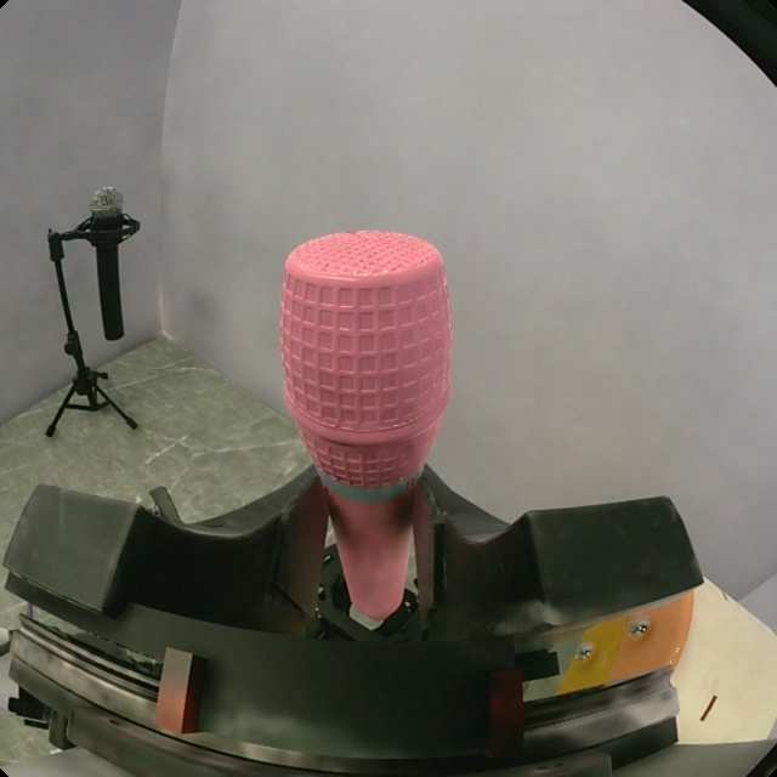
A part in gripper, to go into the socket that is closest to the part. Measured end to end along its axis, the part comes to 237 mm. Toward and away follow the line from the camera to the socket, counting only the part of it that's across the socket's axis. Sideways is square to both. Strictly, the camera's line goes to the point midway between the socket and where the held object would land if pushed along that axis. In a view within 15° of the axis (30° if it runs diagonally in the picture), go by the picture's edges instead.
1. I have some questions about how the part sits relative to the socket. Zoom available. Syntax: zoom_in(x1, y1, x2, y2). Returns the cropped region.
zoom_in(300, 540, 430, 670)
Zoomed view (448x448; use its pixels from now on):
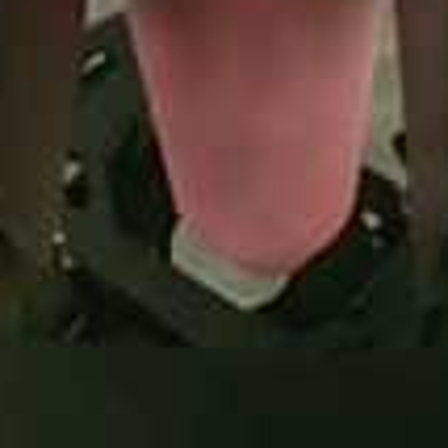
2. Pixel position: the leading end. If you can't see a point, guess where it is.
[267, 242]
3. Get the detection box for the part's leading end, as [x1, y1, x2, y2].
[226, 205, 309, 280]
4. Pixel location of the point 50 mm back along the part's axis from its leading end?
[263, 157]
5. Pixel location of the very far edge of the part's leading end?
[288, 209]
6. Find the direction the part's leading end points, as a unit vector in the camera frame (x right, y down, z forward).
[-0.01, 0.78, 0.63]
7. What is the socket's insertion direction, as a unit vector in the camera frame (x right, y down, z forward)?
[-0.22, 0.77, 0.61]
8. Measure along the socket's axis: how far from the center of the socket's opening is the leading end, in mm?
Can't tell exactly at this size: roughly 13 to 44 mm. A closer look would settle it.
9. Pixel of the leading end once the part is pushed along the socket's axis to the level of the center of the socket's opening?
[244, 276]
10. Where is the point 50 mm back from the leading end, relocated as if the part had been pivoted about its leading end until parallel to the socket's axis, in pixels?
[324, 158]
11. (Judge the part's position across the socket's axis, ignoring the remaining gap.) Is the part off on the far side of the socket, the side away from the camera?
No
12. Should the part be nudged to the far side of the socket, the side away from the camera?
Yes
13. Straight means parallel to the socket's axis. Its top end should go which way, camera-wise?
Away from the camera.
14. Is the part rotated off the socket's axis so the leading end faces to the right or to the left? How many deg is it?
Right, 10°
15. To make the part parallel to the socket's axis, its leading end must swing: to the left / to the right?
Left
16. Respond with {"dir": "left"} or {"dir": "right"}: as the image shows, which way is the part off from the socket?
{"dir": "right"}
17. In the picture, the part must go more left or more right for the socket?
More left
